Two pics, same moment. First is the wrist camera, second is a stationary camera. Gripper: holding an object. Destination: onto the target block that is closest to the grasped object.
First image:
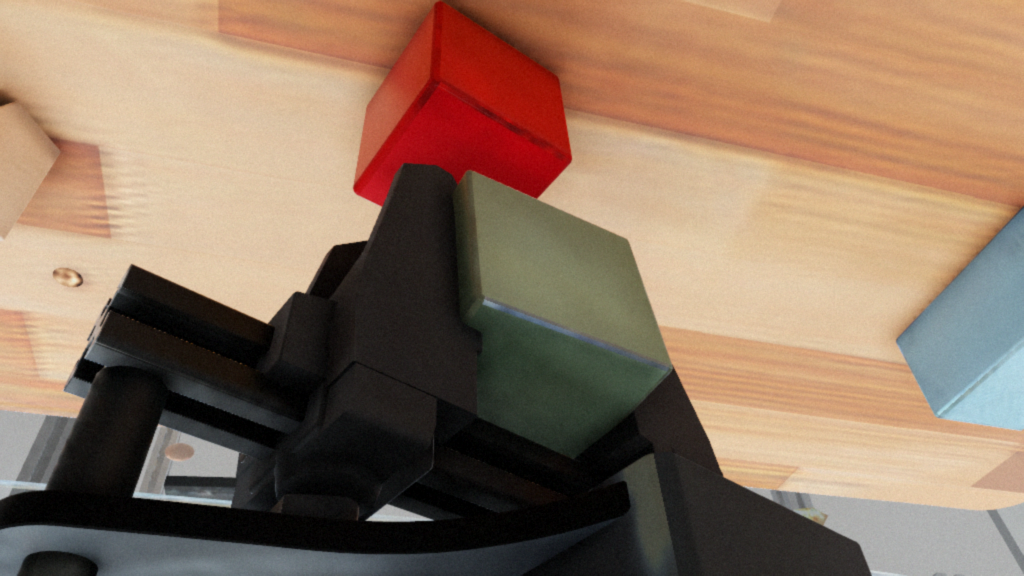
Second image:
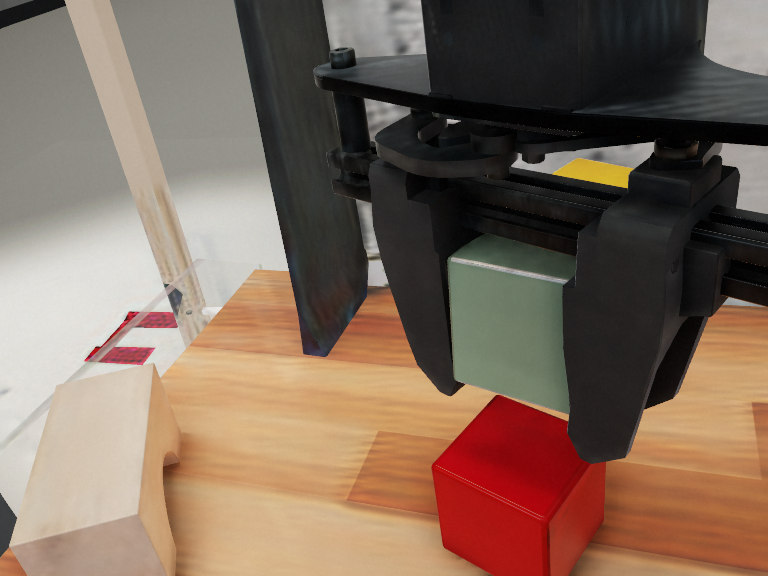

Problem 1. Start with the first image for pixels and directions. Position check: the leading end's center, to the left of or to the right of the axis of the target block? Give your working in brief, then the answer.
Leading end at [504, 271], target block at [461, 178]
Gap along the axis ≈ 24.4 mm
Pushed straight on, it lands at [500, 178]
Its miss has a component of 38.7 px to the right
Scale that way ≈ 5.47 px/mm
Offset = 38.7 / 5.47 = 7.1 mm
=> right
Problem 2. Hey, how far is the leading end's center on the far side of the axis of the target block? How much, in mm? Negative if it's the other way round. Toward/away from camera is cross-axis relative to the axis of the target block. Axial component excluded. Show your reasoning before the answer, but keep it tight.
The first image: leading end at [504, 271], target block at [461, 178]
The second image: leading end at [547, 364], target block at [518, 449]
Let g be the gap along the axis, d the offset away from the first image's camera, and s the offset to the right in the first image
s ≈ 7.1 mm
In the first image it looks 14.7 mm out along the axis: 0.61 g + 0.79 d - 0.03 s = 14.7
In the second image it looks 17.3 mm out along the axis: 0.71 g - 0.71 d + 0.03 s = 17.3
Solving: g = 24.2 mm, d = 0.2 mm
=> 0.2
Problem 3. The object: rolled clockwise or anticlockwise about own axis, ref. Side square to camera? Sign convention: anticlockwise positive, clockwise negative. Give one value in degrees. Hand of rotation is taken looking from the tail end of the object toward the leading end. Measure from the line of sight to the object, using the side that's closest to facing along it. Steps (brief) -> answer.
Across its leading end, its midline runs from [422, 239] to [580, 301]
Square to the camera, that would run from [414, 283] to [594, 260]
So it's rolled about 35° clockwise
=> -35
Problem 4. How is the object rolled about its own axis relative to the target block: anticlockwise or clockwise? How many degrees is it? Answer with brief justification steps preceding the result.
Across its leading end, its midline runs from [422, 239] to [580, 301]
Matched to the target block, that would run from [426, 233] to [575, 306]
So it's rolled about 5° anticlockwise
=> 5° anticlockwise
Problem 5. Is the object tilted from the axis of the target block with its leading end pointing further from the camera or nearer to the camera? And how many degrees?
5° further
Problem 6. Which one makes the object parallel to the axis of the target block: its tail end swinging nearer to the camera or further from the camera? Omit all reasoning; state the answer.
further
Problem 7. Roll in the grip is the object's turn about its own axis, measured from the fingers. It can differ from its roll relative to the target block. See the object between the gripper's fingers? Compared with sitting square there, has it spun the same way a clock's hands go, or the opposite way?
It has spun the opposite way to a clock's hands, by 9°.
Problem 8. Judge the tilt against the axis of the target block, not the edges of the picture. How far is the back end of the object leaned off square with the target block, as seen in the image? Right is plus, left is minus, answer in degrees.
3°
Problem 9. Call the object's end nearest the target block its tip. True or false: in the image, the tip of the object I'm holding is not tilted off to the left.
False
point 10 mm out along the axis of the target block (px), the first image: [461, 213]
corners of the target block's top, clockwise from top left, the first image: [433, 76], [576, 161], [484, 260], [349, 195]
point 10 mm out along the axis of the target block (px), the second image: [516, 416]
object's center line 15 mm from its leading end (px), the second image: [548, 301]
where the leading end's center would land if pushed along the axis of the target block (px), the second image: [549, 448]
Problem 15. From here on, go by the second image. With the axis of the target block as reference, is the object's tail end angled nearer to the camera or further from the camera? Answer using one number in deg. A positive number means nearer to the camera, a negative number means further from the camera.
-5
